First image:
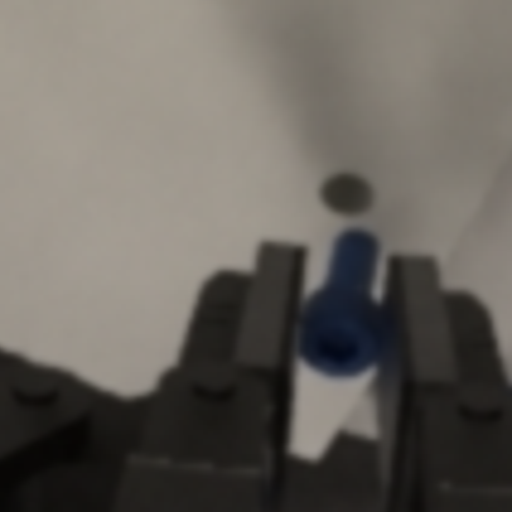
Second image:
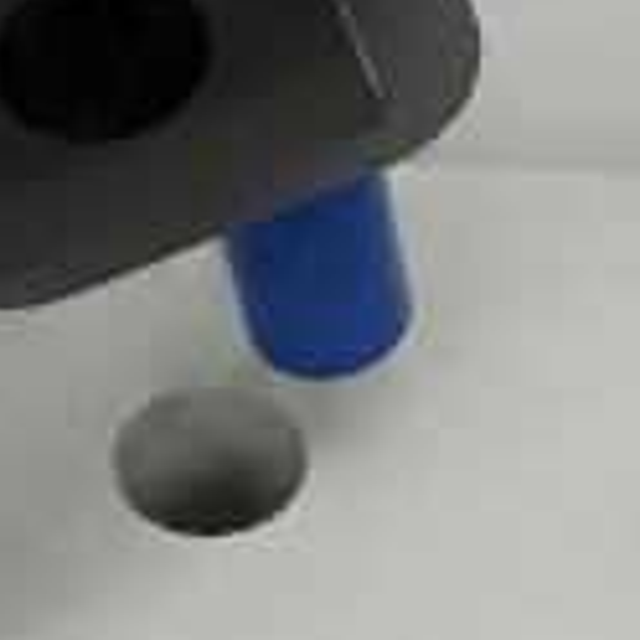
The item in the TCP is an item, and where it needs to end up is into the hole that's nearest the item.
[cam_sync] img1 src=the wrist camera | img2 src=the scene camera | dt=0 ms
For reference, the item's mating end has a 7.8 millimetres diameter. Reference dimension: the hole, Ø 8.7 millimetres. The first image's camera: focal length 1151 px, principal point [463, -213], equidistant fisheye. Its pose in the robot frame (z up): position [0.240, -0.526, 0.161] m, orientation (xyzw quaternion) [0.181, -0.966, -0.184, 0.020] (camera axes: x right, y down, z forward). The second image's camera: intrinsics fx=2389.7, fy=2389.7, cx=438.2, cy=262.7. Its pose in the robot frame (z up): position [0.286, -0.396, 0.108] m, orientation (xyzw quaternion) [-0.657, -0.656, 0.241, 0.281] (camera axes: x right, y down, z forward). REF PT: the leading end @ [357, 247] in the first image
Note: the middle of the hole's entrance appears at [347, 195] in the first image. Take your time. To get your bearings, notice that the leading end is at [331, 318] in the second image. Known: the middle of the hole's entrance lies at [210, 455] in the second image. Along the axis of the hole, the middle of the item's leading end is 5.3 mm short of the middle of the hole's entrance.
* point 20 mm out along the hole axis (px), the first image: [333, 282]
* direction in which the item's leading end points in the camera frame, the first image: [0.03, -0.18, 0.98]
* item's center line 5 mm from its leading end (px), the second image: [313, 250]
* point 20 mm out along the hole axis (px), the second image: [201, 146]
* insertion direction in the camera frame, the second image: [-0.05, 0.69, 0.73]
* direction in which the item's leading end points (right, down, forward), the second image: [0.12, 0.63, 0.77]
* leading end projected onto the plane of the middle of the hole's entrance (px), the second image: [329, 392]
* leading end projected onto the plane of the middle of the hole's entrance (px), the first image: [360, 225]
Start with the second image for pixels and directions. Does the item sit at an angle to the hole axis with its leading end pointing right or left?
right
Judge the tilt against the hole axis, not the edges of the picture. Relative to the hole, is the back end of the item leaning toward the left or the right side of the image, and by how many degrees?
Toward the left side, 10 degrees
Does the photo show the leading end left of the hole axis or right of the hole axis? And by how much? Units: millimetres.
right, 5.6 mm
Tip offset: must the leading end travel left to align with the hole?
yes
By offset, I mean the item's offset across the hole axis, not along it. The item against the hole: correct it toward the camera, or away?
toward the camera
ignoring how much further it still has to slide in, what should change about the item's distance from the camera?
make it closer
